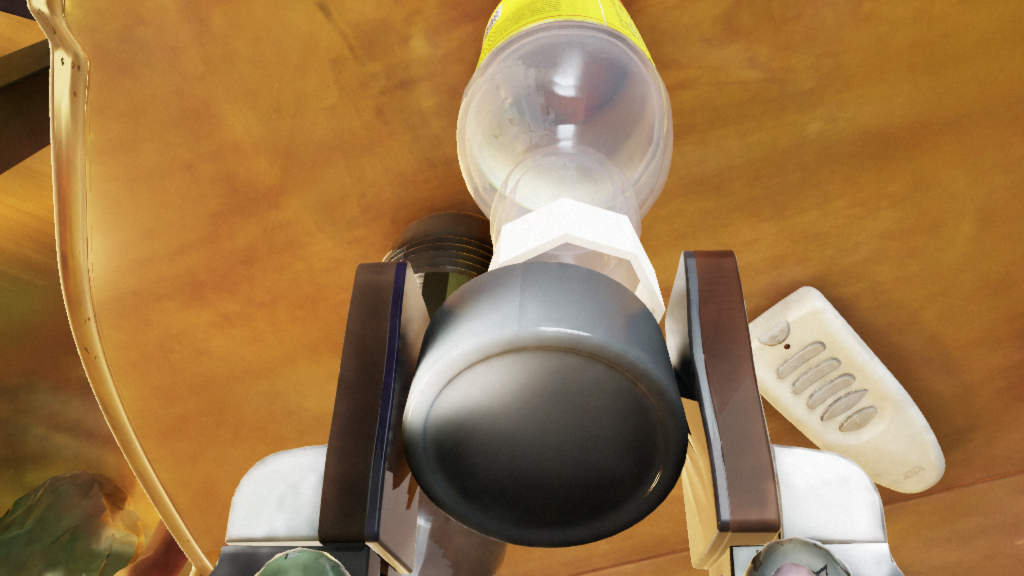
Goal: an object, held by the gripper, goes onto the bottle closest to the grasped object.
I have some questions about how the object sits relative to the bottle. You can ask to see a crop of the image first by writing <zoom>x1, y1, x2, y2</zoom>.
<zoom>340, 120, 780, 560</zoom>
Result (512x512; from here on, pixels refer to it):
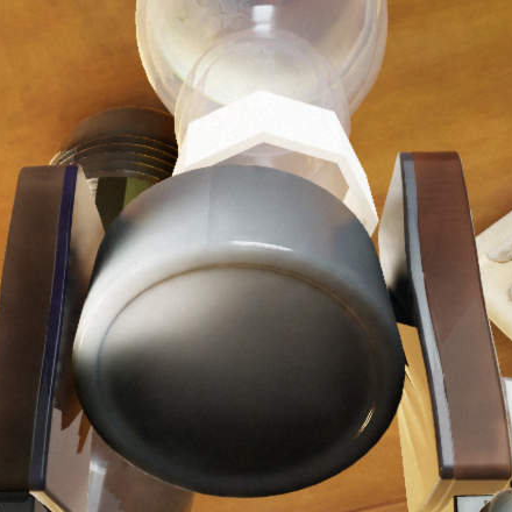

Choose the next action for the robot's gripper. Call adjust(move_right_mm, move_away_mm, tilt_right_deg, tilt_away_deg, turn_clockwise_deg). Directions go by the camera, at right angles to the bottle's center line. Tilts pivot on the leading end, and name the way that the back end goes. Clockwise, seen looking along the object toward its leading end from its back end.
adjust(4.5, 2.1, 0, 0, 0)
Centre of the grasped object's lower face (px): (236, 287)
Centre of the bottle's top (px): (268, 228)
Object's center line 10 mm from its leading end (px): (237, 340)
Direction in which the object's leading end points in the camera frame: [0.03, -0.50, 0.87]
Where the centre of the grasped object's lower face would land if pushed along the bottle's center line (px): (235, 216)
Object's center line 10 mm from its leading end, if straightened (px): (236, 340)
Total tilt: 0°
